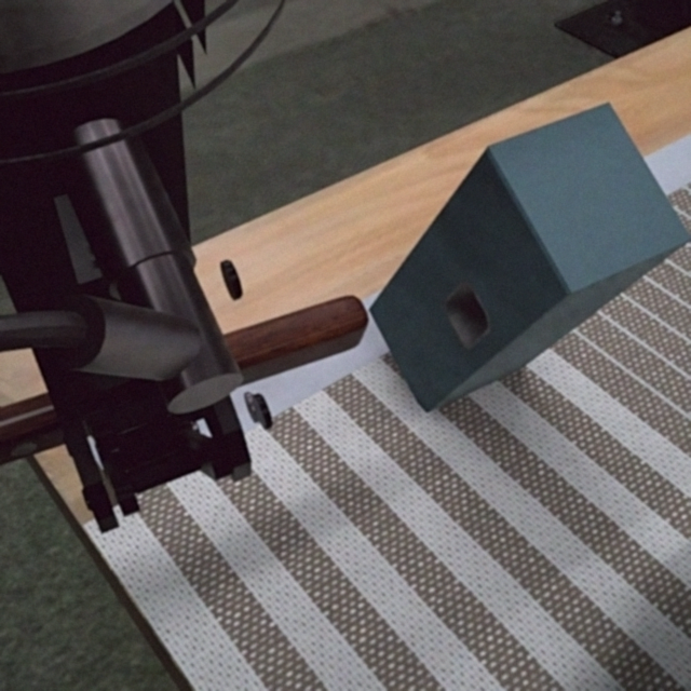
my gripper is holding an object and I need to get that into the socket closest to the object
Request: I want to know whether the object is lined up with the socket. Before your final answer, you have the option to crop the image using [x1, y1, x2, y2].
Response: [200, 60, 630, 490]
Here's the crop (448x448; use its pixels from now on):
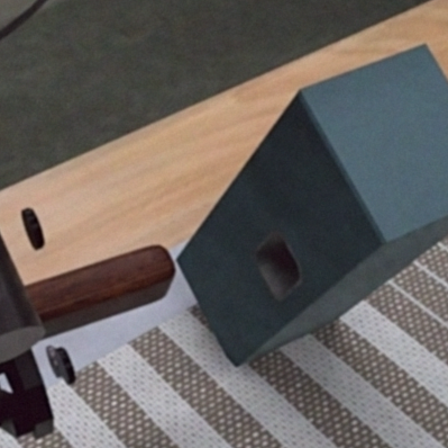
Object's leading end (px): [168, 268]
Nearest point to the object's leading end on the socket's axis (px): [185, 305]

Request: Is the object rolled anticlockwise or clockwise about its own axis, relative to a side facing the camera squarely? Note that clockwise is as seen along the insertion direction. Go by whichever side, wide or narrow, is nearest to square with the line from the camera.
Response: Anticlockwise

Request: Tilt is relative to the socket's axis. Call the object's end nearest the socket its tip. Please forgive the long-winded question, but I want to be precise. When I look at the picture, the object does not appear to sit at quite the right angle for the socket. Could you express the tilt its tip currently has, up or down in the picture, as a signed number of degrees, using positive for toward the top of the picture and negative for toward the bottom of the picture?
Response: -4°
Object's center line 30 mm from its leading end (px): [52, 306]
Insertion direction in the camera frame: [0.86, -0.36, 0.36]
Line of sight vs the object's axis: 68°

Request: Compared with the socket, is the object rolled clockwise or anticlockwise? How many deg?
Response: Anticlockwise, 9°

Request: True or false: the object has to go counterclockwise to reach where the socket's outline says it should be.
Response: False.
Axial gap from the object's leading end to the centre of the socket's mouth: 26.8 mm
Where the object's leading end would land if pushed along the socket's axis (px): [261, 230]
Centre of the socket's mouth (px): [277, 265]

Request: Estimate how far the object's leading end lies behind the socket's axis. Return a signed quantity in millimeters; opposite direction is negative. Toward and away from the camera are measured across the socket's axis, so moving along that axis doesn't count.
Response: 0.5
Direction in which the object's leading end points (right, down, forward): [0.89, -0.30, 0.35]
